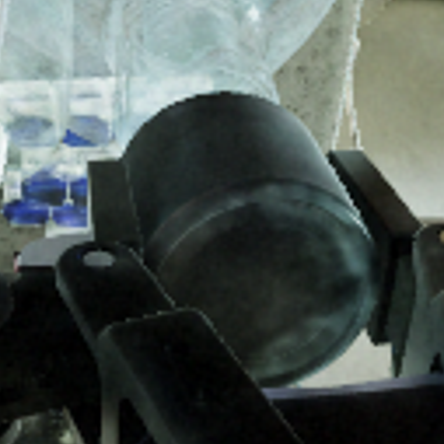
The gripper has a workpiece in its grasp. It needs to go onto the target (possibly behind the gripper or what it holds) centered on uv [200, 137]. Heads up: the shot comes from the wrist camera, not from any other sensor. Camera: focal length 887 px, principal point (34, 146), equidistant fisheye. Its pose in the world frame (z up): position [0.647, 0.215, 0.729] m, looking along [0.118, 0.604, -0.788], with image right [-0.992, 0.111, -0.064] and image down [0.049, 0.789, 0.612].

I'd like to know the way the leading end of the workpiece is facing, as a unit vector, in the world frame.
[0.07, 0.27, -0.96]
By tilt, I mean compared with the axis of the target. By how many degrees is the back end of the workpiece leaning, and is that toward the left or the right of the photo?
6°, toward the right.
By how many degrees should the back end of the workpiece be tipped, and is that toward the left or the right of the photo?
6°, toward the left.
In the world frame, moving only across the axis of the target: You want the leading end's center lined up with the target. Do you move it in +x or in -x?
+x
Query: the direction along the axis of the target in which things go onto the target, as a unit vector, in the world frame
[0.00, 0.00, -1.00]
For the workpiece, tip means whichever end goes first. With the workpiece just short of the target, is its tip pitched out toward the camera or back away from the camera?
Back away from the camera
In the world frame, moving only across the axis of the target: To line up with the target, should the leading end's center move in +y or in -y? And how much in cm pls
-y, 0.13 cm
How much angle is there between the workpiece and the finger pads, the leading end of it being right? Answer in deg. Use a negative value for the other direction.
1
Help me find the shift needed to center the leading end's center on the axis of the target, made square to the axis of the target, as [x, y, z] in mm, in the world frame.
[2.8, -1.3, 0.0]
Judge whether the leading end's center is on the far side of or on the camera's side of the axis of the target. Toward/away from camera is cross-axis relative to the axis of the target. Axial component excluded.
Far side
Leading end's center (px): (220, 188)
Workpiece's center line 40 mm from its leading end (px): (260, 291)
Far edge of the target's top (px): (209, 198)
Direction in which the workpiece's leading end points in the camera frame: [0.02, -0.37, 0.93]
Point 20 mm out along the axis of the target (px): (208, 199)
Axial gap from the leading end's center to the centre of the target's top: 1.55 cm
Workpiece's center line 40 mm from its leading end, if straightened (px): (241, 343)
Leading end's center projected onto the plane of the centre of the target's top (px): (213, 141)
